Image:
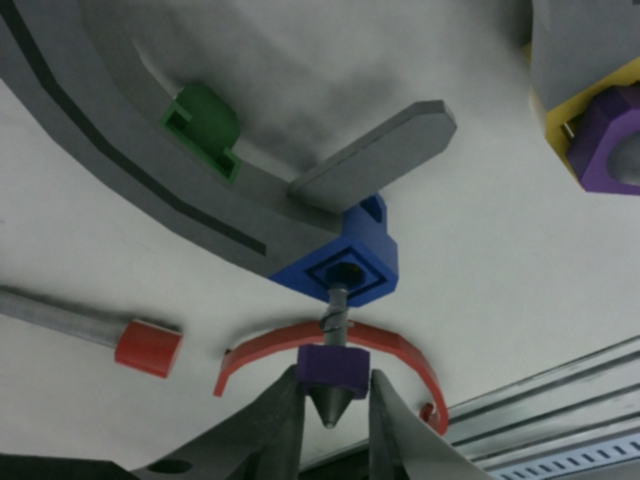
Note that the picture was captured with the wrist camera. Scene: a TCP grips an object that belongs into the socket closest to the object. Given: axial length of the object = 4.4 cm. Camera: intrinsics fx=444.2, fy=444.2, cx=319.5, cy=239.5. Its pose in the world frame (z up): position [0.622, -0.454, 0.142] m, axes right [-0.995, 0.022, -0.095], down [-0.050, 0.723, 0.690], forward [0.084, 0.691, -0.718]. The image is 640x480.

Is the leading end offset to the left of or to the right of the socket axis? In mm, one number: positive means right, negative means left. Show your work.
Leading end at [338, 285], socket at [345, 276]
Gap along the axis ≈ 1.9 mm
Pushed straight in, it lands at [339, 280]
Its miss has a component of 5.7 px left
Scale that way ≈ 3.01 px/mm
Offset = 5.7 / 3.01 = 1.9 mm
Answer: -1.9
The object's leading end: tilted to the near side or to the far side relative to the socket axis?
Near side
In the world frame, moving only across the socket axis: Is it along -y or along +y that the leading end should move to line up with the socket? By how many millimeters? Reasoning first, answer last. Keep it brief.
Move right ≈ 1.9 mm, along [-1.00, 0.04, 0.00]
Move to the far side ≈ -2.5 mm, along [0.04, 1.00, 0.00]
y: 1.9 × 0.04 + -2.5 × 1.0 = -2.4 mm
Answer: 2.4 mm -y
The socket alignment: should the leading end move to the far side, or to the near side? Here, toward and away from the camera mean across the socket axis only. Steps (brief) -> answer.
Leading end at [338, 285], socket at [345, 276]
Gap along the axis ≈ 1.9 mm
Pushed straight in, it lands at [339, 280]
Its miss has a component of 4.9 px to the far side
Scale that way ≈ 1.99 px/mm
Offset = 4.9 / 1.99 = 2.5 mm
Answer: Near side
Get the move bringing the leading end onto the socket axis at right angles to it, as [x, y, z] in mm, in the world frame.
[-2.0, -2.4, 0.0]
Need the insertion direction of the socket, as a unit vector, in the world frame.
[0.00, 0.00, -1.00]
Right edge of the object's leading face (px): [348, 285]
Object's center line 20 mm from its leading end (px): [334, 344]
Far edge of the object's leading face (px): [338, 288]
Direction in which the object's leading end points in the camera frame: [0.08, -0.87, 0.48]
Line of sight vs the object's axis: 67 deg
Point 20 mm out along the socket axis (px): [341, 326]
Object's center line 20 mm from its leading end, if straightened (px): [334, 336]
